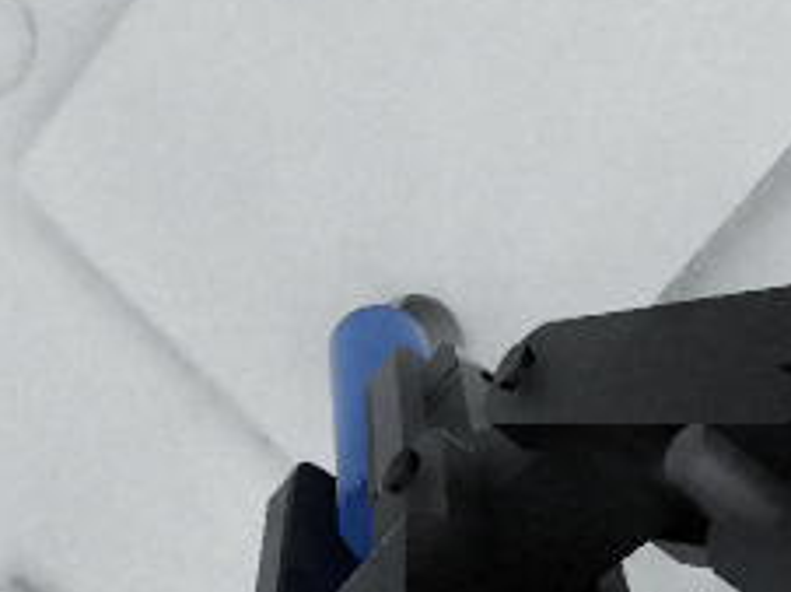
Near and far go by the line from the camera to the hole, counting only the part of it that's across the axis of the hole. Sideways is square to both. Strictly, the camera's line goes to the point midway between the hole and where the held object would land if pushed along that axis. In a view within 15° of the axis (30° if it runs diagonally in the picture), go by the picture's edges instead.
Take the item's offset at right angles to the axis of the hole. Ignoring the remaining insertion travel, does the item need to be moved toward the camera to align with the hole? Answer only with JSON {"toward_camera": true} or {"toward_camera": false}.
{"toward_camera": true}

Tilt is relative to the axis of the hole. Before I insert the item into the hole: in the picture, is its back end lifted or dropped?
Dropped

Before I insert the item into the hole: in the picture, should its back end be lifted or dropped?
Lifted

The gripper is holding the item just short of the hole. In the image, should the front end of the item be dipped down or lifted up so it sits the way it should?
down

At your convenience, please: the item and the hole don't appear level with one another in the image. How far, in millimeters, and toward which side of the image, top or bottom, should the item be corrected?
Toward the bottom, 1.9 mm
